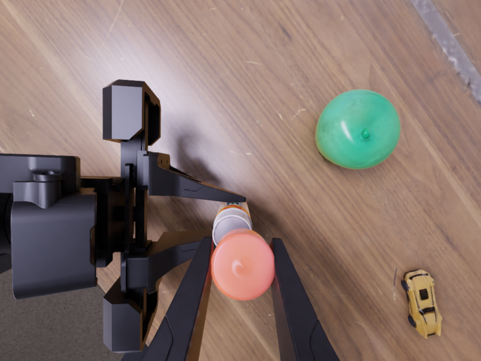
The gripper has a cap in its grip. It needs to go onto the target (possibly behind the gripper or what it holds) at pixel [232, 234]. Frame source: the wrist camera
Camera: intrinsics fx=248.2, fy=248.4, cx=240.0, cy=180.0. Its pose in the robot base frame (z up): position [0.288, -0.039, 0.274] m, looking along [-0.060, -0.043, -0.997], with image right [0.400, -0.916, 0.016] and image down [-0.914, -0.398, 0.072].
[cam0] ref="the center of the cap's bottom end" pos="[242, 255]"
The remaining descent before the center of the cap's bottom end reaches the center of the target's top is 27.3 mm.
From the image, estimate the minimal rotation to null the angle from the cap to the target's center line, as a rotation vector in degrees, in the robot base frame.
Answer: [5, -10, 0]
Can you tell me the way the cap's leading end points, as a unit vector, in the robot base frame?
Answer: [-0.17, -0.08, -0.98]
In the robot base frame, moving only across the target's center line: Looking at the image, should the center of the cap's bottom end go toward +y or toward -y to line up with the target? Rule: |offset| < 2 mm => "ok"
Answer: +y
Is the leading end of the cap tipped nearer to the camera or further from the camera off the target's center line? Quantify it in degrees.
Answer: further, 11.2°
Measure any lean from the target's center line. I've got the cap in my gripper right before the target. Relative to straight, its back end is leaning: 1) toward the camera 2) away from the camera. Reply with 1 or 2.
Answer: 1
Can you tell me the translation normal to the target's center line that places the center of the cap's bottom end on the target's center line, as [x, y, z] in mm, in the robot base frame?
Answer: [0.4, 6.2, 0.0]
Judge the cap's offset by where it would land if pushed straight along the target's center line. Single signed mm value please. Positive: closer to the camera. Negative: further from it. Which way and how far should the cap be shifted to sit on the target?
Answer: 3
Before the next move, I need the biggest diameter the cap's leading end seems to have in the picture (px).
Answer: 56 px
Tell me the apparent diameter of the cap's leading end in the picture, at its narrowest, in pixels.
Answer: 54 px
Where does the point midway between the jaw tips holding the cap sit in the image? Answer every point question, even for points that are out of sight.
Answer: [237, 240]
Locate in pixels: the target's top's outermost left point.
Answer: [212, 234]
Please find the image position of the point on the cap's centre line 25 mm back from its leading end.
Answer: [243, 266]
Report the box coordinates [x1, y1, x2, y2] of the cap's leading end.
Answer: [215, 228, 269, 284]
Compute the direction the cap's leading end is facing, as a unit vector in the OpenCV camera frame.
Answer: [-0.01, 0.12, 0.99]
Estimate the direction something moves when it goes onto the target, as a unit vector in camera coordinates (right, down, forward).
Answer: [-0.02, -0.07, 1.00]
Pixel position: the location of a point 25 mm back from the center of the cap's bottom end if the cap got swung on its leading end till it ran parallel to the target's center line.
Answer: [243, 279]
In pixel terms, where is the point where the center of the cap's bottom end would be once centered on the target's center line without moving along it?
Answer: [231, 250]
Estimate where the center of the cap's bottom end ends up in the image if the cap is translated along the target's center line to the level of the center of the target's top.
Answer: [241, 239]
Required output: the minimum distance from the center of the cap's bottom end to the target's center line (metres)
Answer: 0.006 m
